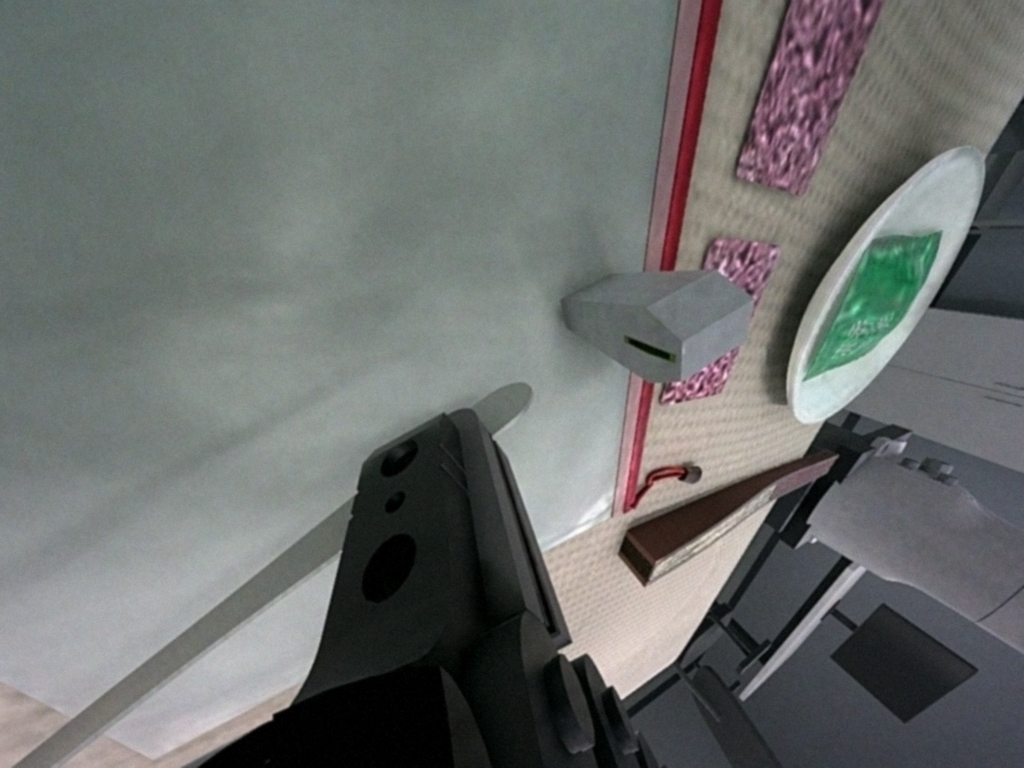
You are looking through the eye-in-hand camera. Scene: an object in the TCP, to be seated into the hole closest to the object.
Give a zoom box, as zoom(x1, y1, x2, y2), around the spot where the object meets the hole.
zoom(460, 210, 730, 480)
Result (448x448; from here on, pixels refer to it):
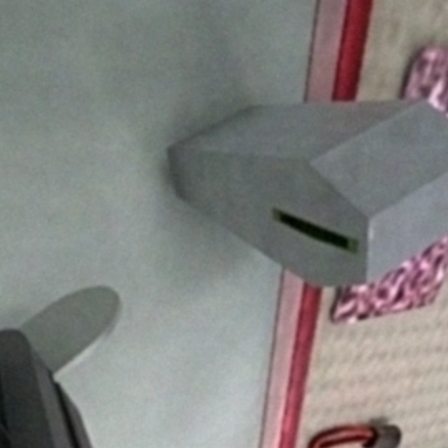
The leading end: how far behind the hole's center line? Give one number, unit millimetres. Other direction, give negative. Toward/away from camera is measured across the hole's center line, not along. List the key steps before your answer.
Leading end at (116,293), hole at (311,230)
Gap along the axis ≈ 35.1 mm
Pushed straight in, it lands at (308,184)
Its miss has a component of 22.0 px toward the viewer
Scale that way ≈ 4.27 px/mm
Offset = 22.0 / 4.27 = 5.2 mm
Answer: -5.2
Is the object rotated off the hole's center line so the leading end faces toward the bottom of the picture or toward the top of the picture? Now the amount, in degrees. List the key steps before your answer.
Leading end at (116,293)
10 mm back along its center line: (58,337)
If it were straight, that would be at (53,328)
The difference has a component of 10.0 px toward the bottom of the picture
At about 7.43 px/mm, that's 10.0 / 7.43 = 1.3 mm
Its rear end leans asin(1.3 / 10) = 7° that way, so its leading end points toward the top of the picture
Answer: up, 7°
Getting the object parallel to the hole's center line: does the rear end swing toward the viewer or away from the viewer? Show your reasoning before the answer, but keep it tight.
If it were straight, the object would be seen about 75° from end-on
It's seen about 78° from end-on
Its rear end leans 78 - 75 = 3° away from the viewer, so its leading end points toward the viewer
Answer: toward
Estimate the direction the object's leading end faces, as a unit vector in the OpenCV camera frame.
[0.79, -0.59, 0.17]
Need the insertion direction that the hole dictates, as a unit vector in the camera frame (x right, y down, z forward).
[0.86, -0.47, 0.21]
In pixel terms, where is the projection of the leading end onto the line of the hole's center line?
(130,337)
